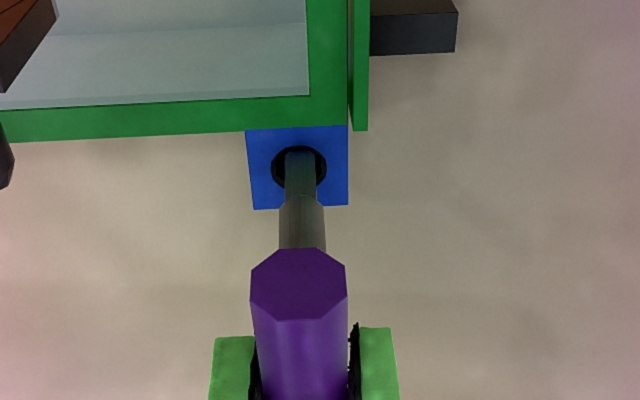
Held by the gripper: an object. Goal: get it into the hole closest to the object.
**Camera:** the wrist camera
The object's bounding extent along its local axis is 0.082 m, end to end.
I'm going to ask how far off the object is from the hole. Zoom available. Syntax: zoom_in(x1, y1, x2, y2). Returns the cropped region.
zoom_in(230, 80, 400, 250)
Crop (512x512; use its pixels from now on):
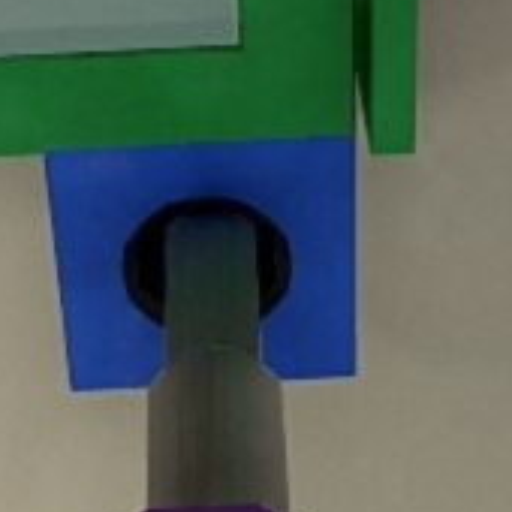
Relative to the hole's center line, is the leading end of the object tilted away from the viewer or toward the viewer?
Toward
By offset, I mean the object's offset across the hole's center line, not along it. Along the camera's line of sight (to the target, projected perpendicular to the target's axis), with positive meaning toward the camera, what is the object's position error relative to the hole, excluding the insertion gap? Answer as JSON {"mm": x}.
{"mm": 4}
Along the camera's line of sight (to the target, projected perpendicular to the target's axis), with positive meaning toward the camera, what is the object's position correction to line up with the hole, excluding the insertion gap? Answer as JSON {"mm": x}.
{"mm": -4}
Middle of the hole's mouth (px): [207, 268]
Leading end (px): [210, 239]
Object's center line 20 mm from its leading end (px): [215, 387]
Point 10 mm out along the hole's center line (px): [209, 332]
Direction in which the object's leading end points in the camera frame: [-0.04, -0.66, 0.75]
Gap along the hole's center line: 2 mm
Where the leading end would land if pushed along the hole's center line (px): [210, 228]
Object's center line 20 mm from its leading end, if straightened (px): [216, 373]
